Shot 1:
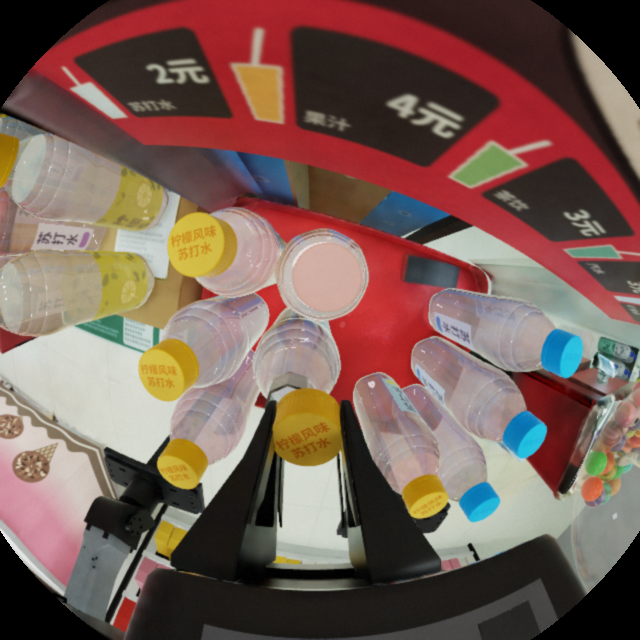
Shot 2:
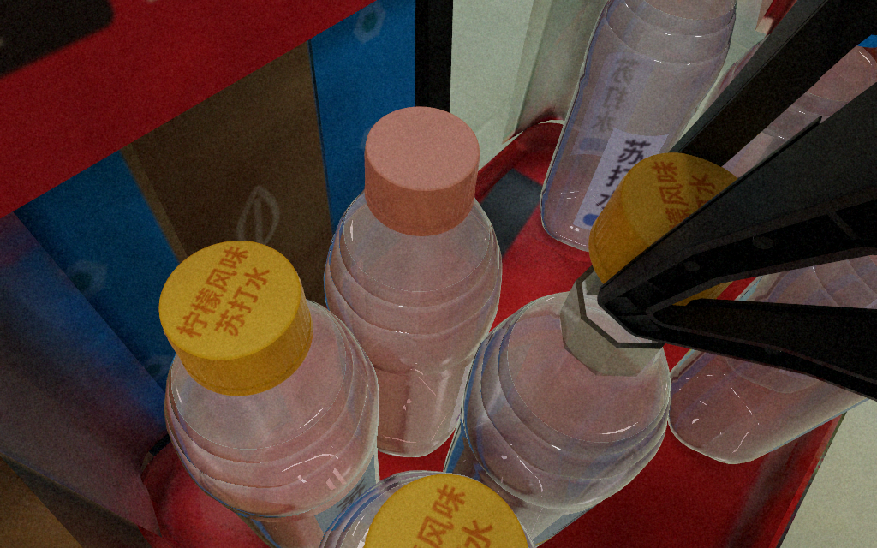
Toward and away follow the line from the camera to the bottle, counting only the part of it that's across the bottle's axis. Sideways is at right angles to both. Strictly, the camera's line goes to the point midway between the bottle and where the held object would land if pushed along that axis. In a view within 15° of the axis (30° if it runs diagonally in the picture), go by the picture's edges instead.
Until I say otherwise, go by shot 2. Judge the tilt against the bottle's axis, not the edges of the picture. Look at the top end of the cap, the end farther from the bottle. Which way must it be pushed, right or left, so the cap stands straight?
Left

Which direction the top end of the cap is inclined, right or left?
It is inclined to the right.

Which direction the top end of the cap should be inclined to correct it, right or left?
It should be inclined to the left.

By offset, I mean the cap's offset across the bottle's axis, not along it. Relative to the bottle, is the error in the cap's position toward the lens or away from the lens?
Away from the lens
